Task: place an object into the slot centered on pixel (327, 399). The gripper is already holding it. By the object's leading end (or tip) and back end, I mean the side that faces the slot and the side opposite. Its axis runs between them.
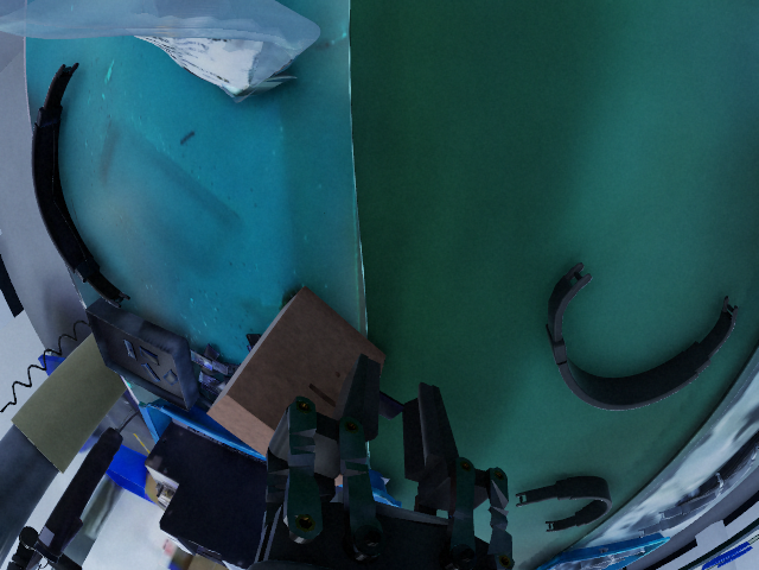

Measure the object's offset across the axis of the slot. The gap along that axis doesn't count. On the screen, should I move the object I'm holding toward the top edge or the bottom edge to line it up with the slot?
top

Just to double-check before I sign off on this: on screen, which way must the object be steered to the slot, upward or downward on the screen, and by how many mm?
Upward, 19 mm

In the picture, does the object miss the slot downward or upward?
It misses downward in the picture.

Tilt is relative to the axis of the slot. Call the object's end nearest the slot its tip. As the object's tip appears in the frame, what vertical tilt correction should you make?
Tip tilted up

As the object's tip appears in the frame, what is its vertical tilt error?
Tip tilted down

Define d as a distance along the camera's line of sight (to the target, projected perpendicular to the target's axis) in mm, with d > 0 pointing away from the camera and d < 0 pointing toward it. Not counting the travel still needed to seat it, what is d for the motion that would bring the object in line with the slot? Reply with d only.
-9

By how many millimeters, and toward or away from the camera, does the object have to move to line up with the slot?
9 mm toward the camera.

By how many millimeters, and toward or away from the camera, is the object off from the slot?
9 mm away from the camera.
